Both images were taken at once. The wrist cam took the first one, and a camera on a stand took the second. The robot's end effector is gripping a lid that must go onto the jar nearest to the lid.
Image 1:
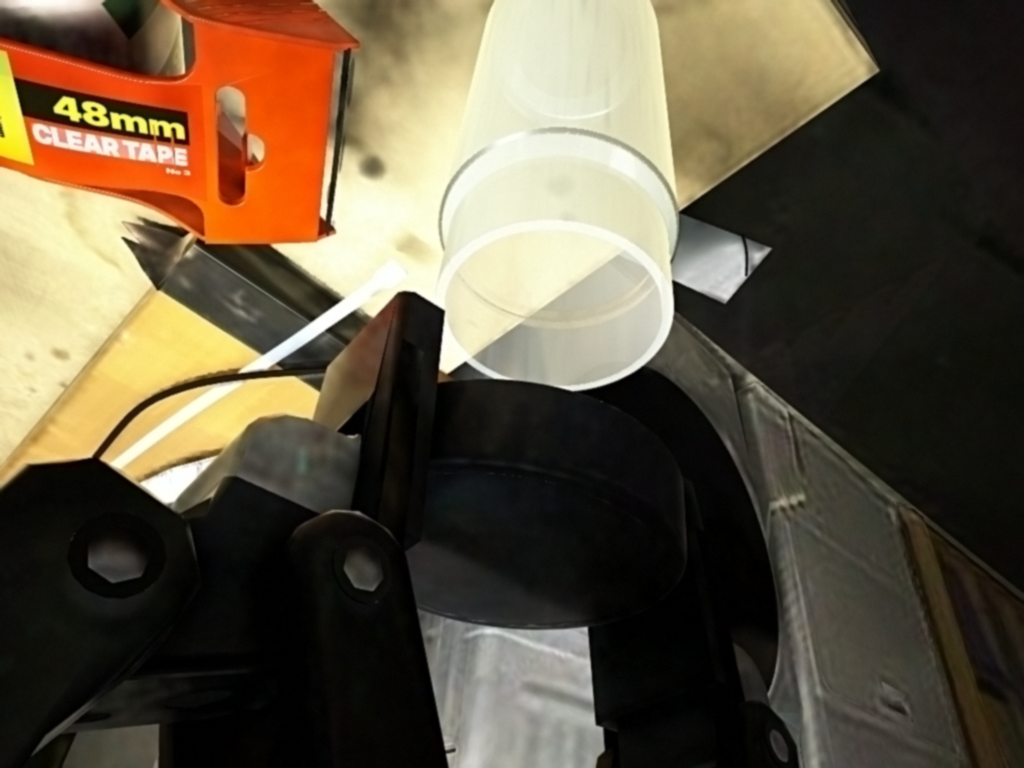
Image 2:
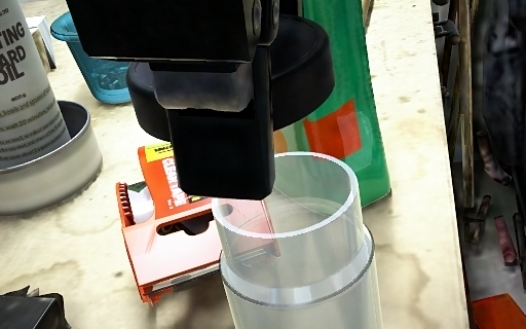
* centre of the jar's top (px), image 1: (552, 316)
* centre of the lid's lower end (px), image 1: (509, 487)
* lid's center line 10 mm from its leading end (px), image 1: (502, 548)
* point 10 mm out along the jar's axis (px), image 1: (549, 360)
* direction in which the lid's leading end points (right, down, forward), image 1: [0.10, -0.76, 0.64]
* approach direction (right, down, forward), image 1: [0.08, -0.77, 0.64]
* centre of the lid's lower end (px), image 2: (235, 94)
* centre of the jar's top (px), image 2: (283, 191)
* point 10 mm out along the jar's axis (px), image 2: (277, 160)
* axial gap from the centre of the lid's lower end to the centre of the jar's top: 3.09 cm
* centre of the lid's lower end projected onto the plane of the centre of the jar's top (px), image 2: (257, 193)
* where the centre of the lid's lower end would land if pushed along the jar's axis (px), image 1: (524, 338)
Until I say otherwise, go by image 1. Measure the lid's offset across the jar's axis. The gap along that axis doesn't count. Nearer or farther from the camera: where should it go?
nearer
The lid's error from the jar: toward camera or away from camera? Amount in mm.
Away from camera, 6.0 mm.
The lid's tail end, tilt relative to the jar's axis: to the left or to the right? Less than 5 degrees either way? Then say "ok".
ok
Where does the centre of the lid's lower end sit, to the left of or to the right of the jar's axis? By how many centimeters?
left, 0.45 cm
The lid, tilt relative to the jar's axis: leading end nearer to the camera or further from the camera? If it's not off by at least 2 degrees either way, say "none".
none
